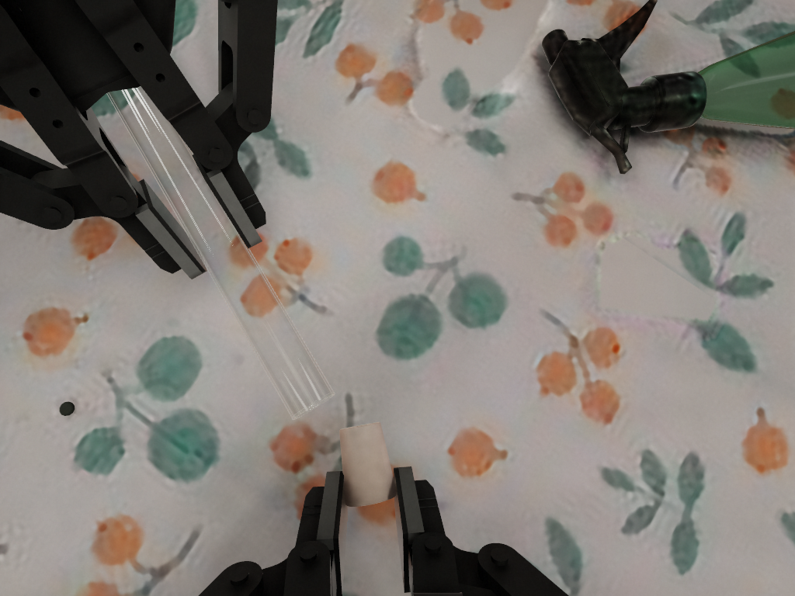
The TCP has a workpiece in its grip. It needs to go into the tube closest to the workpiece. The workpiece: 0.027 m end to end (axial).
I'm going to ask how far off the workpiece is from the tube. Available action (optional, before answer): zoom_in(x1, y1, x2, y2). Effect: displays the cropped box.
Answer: zoom_in(260, 300, 480, 520)
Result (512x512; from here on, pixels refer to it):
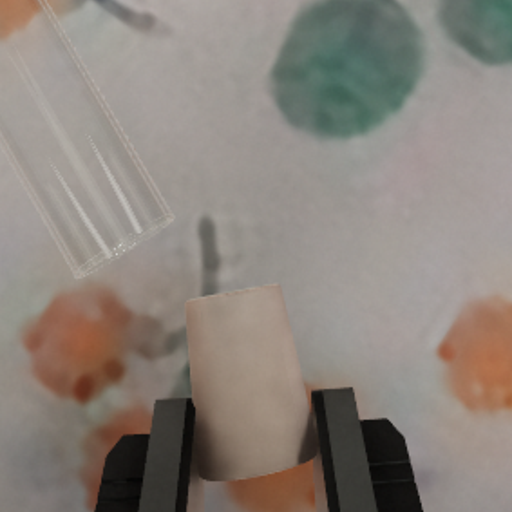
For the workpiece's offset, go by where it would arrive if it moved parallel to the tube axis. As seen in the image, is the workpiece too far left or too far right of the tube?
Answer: Too far right
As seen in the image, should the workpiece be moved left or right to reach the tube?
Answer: Left
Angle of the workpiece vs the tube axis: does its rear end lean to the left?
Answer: yes
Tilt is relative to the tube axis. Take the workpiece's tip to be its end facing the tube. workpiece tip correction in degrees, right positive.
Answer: -22.0
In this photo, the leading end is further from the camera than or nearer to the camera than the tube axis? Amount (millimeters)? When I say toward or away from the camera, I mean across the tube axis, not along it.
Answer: Hard to tell from this view: somewhere between 19 mm nearer and 3 mm further. I'd look again from closer, or from another side.
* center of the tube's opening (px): (126, 248)
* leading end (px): (232, 291)
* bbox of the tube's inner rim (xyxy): [82, 221, 169, 275]
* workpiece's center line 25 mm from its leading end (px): (257, 452)
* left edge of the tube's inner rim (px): (82, 276)
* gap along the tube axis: 16 mm
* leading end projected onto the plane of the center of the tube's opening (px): (183, 209)
